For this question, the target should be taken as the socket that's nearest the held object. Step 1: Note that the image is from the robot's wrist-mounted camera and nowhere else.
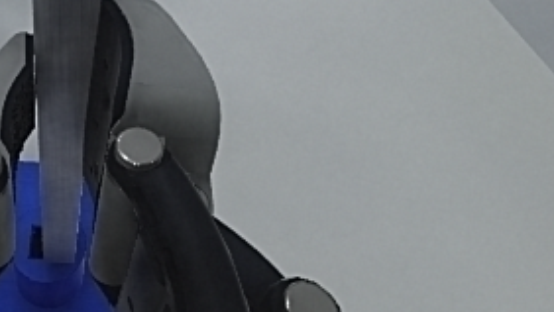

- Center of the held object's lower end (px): (59, 247)
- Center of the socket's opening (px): (47, 242)
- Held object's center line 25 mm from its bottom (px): (60, 227)
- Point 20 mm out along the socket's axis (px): (46, 224)
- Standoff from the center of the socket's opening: 1 mm
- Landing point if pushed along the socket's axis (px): (59, 248)
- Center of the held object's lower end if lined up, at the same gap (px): (47, 241)

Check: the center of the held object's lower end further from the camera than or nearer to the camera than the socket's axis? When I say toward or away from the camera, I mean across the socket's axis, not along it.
Nearer

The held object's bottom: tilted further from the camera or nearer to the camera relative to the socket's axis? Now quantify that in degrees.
2° further

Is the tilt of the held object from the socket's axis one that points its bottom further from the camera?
Yes
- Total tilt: 2°
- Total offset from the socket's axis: 6 mm
